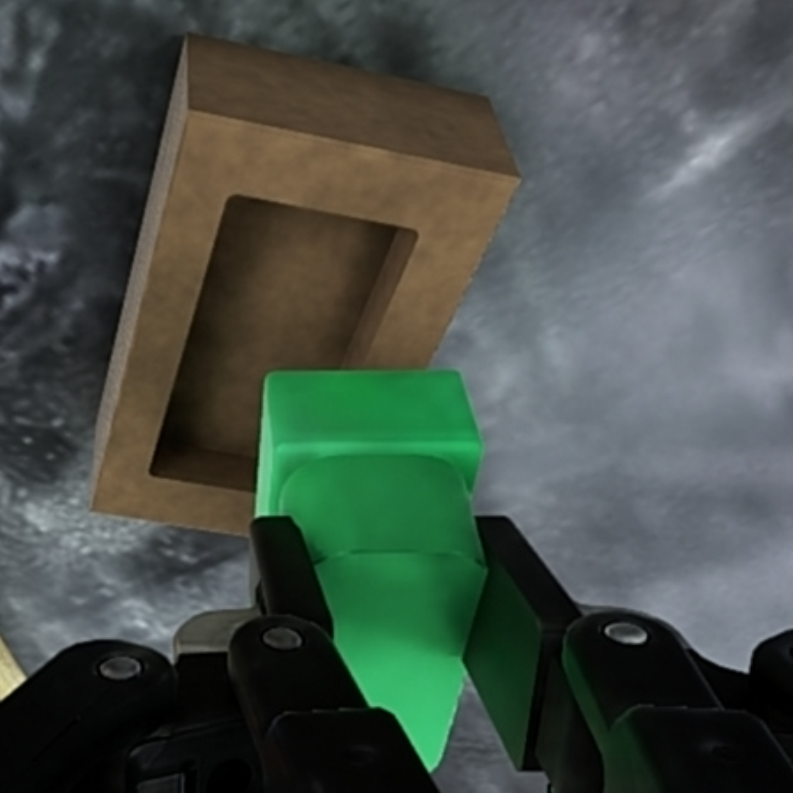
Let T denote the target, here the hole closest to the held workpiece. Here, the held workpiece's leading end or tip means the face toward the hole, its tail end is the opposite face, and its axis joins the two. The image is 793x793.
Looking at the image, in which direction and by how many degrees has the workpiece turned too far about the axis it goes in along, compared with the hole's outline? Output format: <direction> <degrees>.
counterclockwise 12.6
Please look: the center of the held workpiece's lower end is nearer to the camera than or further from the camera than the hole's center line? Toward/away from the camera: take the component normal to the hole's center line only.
Further
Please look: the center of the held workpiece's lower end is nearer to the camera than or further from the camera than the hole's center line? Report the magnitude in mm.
Further, 19.1 mm
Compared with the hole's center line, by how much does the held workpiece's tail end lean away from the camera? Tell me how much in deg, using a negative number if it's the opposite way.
-1.3
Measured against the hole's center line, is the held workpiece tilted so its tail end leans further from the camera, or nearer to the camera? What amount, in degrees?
Nearer, 1.3 deg
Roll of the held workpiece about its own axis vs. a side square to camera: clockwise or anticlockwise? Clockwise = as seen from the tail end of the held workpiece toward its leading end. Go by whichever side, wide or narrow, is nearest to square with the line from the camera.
Clockwise
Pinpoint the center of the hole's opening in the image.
[270, 365]
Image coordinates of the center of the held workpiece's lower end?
[343, 510]
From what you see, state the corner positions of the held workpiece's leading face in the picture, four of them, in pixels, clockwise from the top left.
[265, 370], [463, 368], [405, 623], [247, 624]
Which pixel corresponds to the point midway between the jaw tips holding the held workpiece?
[374, 571]
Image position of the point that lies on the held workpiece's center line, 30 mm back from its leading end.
[365, 641]
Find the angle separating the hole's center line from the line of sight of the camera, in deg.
39.0 deg
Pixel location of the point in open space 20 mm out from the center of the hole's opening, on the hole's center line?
[277, 440]
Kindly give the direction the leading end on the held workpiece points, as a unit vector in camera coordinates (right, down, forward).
[0.00, -0.71, 0.71]
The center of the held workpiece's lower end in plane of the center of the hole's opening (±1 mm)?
No
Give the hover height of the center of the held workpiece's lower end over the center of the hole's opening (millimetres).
19.9 mm
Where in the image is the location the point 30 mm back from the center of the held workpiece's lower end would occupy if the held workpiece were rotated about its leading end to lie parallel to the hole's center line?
[362, 644]
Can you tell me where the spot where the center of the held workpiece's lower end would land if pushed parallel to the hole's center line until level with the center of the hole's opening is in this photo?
[332, 435]
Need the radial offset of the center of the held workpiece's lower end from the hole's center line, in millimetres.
21.4 mm
